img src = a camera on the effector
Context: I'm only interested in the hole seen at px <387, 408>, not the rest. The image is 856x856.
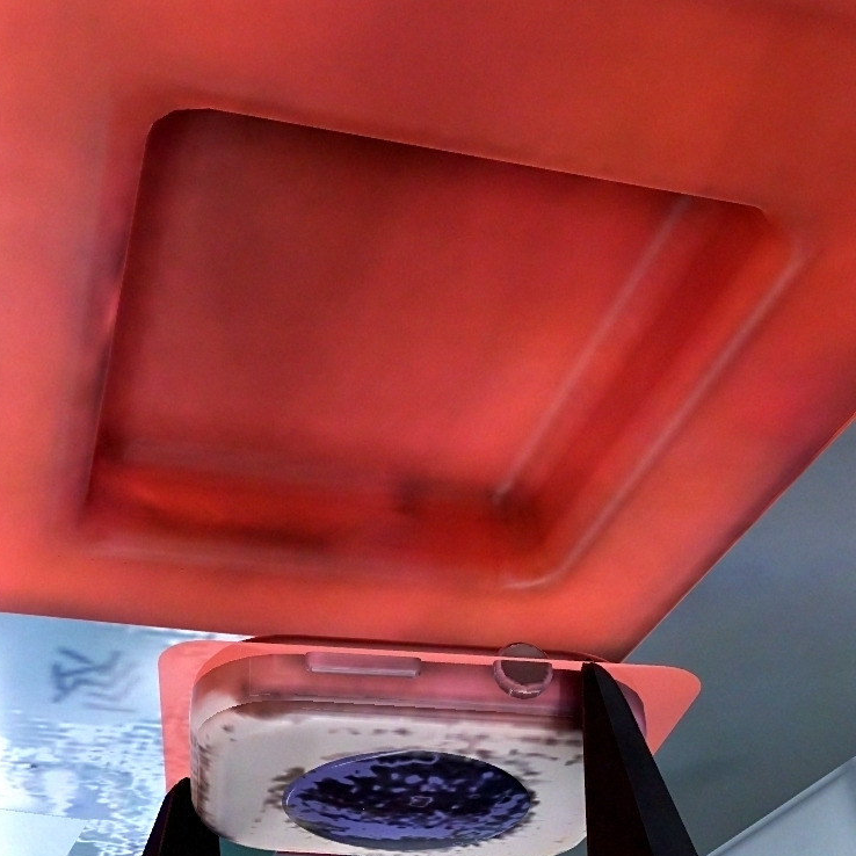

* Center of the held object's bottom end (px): x=402, y=720
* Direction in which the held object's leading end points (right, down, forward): [0.04, -0.84, 0.55]
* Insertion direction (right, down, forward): [-0.03, -0.83, 0.55]
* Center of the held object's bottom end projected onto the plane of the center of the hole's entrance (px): x=386, y=567
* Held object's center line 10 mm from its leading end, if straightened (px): x=411, y=805
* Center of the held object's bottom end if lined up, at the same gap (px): x=406, y=578
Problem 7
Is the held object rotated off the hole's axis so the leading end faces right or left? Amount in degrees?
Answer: Right, 4°
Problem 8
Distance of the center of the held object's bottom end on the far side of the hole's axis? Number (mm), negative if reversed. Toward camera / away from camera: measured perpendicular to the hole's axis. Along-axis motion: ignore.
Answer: 28
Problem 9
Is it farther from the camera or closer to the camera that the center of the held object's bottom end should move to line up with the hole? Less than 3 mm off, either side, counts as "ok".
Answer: Closer
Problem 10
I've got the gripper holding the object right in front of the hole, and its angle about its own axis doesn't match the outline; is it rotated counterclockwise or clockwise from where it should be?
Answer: It's rotated 11° counterclockwise from where it should be.
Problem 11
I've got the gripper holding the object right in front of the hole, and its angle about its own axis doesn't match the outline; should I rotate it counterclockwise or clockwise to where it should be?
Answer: Rotate it 11° clockwise.
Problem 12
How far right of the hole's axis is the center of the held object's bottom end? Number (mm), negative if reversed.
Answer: -2
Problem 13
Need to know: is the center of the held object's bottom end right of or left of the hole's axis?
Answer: Left
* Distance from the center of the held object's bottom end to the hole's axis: 28 mm
